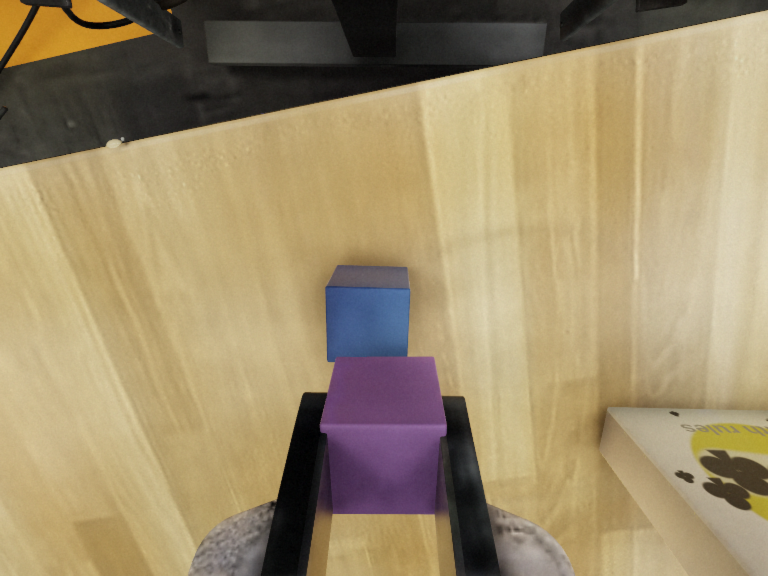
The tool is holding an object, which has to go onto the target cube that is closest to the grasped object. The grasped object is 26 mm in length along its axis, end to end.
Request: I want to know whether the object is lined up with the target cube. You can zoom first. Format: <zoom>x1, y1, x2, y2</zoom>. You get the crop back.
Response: <zoom>240, 200, 560, 520</zoom>
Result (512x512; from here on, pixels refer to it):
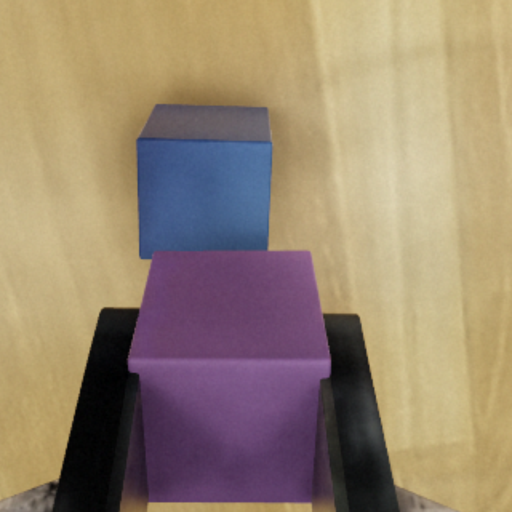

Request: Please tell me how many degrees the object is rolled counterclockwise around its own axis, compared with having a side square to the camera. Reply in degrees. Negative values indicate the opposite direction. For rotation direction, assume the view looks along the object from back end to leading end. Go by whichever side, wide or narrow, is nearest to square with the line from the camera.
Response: 2

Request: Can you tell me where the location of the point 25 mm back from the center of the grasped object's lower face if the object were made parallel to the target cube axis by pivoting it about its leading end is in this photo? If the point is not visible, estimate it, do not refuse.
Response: (229, 422)

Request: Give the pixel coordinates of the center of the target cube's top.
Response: (203, 203)

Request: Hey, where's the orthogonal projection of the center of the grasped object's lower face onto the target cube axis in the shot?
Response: (196, 250)

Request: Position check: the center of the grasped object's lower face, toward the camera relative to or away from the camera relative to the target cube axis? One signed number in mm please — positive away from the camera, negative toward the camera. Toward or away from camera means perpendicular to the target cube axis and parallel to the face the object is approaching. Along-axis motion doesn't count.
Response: 11

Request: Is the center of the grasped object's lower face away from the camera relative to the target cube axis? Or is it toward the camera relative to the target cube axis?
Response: away

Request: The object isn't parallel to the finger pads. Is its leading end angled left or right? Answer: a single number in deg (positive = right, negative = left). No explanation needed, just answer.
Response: 0

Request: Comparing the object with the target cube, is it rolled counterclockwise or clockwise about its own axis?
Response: counterclockwise

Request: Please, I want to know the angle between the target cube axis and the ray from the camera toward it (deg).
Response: 24 deg

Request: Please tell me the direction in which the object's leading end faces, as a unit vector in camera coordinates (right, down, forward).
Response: [0.02, -0.38, 0.92]

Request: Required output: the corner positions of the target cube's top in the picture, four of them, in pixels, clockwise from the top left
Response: (135, 137), (274, 141), (268, 265), (137, 261)

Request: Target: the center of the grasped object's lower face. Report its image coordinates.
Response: (233, 313)

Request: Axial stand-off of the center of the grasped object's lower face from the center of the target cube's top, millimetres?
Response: 19 mm

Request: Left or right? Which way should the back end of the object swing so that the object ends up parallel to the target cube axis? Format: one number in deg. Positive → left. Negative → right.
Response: 1

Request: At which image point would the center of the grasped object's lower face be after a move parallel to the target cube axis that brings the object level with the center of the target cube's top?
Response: (235, 258)

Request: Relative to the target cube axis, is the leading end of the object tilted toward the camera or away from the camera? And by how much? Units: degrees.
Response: toward, 4 deg
